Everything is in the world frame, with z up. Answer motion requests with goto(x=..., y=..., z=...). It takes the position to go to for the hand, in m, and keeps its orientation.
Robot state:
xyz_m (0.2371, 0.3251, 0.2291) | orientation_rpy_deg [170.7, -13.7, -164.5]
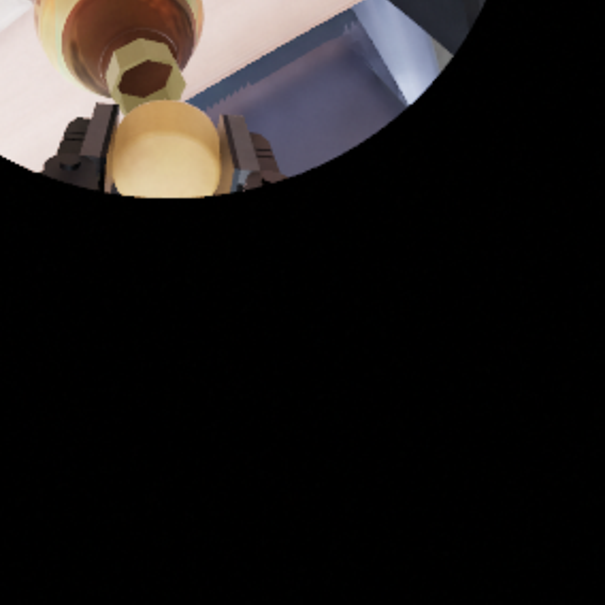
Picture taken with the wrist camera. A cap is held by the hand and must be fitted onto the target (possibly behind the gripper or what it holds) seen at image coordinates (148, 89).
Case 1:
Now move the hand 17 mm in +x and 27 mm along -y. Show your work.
Now at (0.2371, 0.3251, 0.2291)
Move by (0.0170, -0.0270, 0.0000)
x: 0.2371 + 0.0170 = 0.2541
y: 0.3251 - 0.0270 = 0.2981
z: 0.2291 + 0.0000 = 0.2291
Final answer: goto(x=0.2541, y=0.2981, z=0.2291)

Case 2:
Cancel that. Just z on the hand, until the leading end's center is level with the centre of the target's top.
goto(x=0.2371, y=0.3251, z=0.2013)
